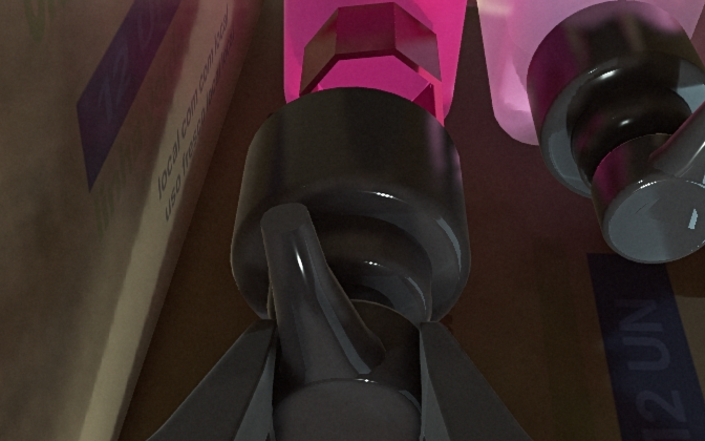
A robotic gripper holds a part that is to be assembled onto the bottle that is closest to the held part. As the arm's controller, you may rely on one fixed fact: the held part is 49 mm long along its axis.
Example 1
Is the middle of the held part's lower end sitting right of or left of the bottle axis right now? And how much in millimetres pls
left, 3.2 mm
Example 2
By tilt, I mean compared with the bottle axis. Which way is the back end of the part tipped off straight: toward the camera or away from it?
The back end is tipped away from the camera.
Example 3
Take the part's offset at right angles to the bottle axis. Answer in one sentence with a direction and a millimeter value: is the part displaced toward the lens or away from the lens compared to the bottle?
It is displaced 8.1 mm toward the lens.
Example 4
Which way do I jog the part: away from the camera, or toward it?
away
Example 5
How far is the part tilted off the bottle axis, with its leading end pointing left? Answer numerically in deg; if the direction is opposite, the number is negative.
0
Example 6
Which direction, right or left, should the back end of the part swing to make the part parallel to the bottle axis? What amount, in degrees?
0 degrees
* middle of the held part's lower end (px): [353, 178]
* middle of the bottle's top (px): [372, 114]
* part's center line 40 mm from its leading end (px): [348, 369]
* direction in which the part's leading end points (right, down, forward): [0.00, -0.68, 0.73]
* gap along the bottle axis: 32.1 mm
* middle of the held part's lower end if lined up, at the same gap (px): [371, 217]
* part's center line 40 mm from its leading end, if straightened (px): [346, 364]
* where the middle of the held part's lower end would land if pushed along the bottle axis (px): [356, 77]
